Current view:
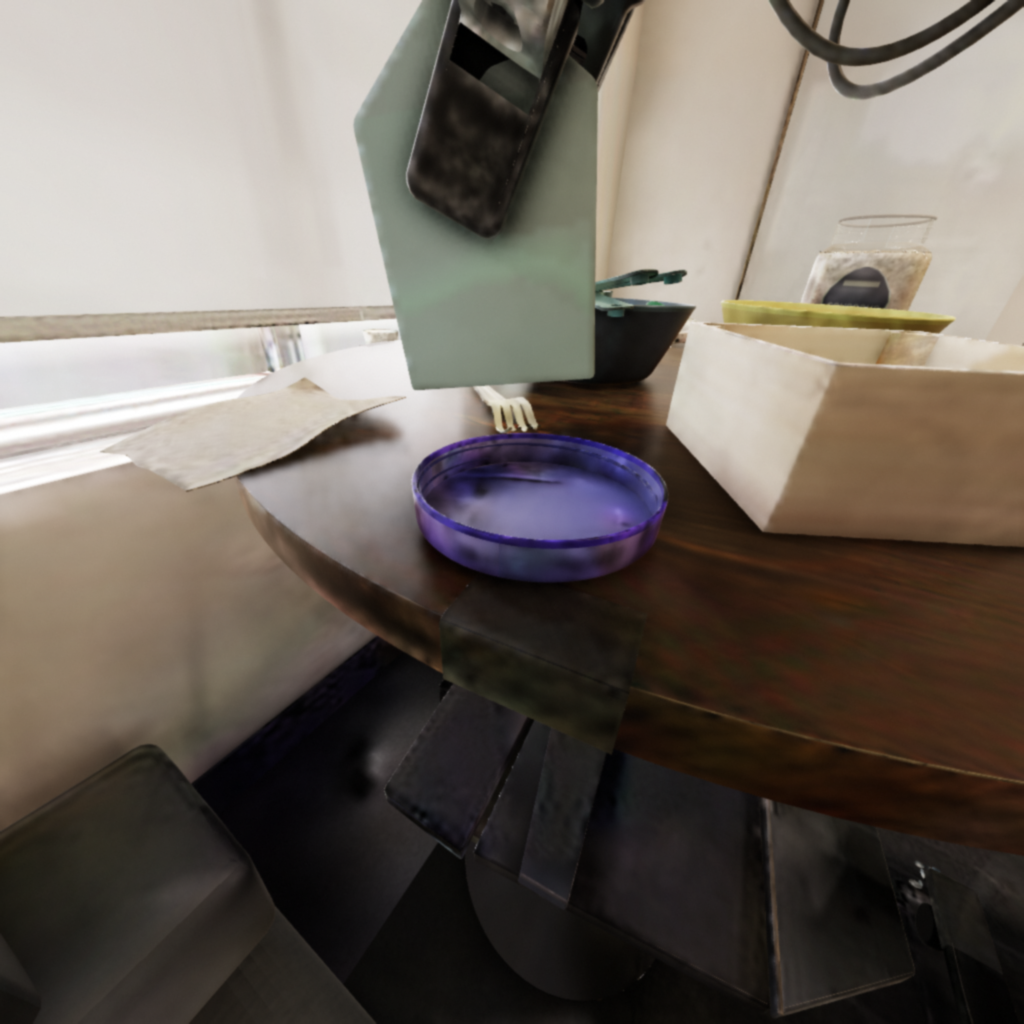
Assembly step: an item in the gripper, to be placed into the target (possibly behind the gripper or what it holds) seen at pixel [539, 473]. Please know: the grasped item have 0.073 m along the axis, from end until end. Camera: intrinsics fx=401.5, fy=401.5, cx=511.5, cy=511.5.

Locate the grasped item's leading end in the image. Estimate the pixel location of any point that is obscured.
(513, 367)

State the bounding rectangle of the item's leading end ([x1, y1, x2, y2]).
[412, 348, 595, 391]

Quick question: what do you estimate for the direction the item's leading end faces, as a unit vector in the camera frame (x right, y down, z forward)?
[0.09, 0.86, 0.50]

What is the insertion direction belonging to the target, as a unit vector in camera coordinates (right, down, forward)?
[-0.04, 0.86, 0.50]

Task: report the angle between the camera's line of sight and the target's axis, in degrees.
66°

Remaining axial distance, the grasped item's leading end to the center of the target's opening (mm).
39.5 mm

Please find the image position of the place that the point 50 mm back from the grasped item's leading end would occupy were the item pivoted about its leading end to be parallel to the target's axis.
(521, 165)

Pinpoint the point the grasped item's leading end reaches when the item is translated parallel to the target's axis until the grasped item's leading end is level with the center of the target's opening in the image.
(509, 478)

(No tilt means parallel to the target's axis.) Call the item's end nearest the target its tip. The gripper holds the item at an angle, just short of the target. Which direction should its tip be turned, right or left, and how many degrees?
Left, 7 degrees

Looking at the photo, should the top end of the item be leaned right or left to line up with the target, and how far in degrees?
Right, 7°

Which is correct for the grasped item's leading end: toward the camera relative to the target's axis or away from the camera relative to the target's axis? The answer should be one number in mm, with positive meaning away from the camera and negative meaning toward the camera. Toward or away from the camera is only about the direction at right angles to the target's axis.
-5.7

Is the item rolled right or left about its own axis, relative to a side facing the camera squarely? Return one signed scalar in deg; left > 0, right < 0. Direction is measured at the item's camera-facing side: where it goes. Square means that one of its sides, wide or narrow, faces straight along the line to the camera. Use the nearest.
9
